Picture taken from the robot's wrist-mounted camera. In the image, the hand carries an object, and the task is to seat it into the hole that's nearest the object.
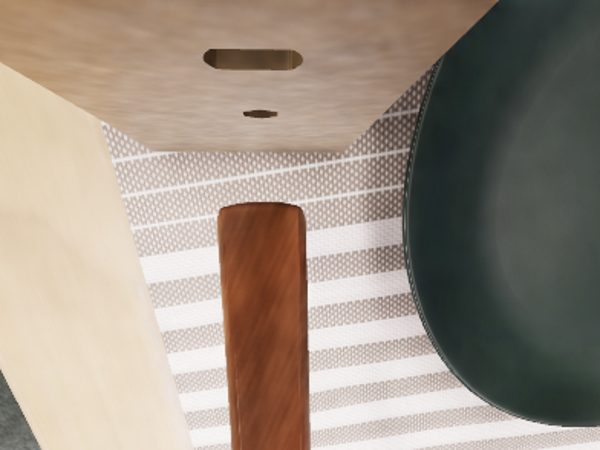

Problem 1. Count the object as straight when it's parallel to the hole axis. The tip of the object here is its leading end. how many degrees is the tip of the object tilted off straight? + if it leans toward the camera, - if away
-27.0°

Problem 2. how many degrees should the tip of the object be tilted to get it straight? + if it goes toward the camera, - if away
+27.0°

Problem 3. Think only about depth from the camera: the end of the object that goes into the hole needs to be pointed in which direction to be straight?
Toward the camera

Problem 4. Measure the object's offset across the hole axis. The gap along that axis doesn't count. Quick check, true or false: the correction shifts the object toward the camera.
False

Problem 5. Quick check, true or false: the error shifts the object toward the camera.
True
